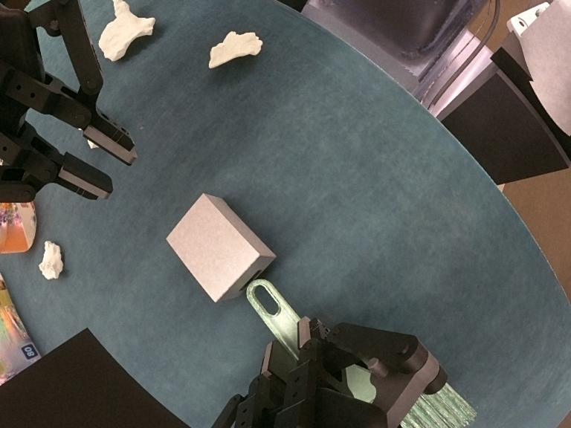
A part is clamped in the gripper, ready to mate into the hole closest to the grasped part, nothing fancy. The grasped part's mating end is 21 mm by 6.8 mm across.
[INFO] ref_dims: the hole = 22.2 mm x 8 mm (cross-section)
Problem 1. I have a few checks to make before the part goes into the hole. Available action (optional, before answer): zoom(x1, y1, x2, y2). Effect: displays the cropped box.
zoom(220, 240, 330, 350)
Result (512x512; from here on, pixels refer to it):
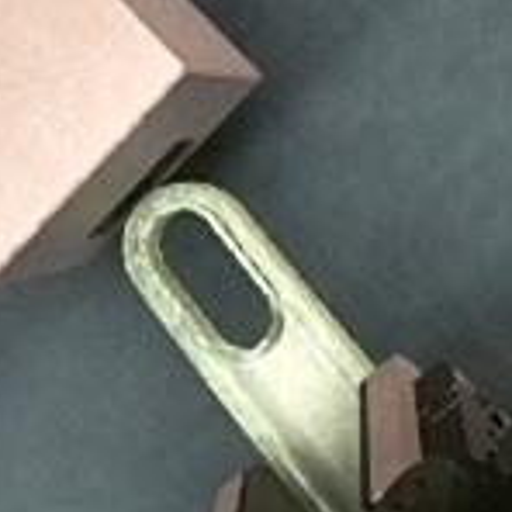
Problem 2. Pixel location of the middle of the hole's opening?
(140, 189)
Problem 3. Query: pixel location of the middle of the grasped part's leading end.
(150, 196)
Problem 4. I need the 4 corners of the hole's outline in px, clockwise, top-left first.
(178, 140), (196, 139), (104, 234), (84, 239)
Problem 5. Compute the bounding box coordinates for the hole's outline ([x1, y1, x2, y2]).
[84, 139, 196, 239]
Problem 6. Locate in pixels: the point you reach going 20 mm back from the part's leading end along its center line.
(227, 297)
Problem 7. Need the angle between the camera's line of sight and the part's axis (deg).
77°
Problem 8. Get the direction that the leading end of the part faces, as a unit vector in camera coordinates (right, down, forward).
[-0.62, -0.71, 0.34]
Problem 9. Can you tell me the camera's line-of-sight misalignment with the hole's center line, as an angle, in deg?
77°
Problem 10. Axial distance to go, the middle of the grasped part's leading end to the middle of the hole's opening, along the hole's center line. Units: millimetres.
1.4 mm
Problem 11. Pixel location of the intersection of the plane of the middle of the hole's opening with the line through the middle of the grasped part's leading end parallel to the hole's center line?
(145, 190)
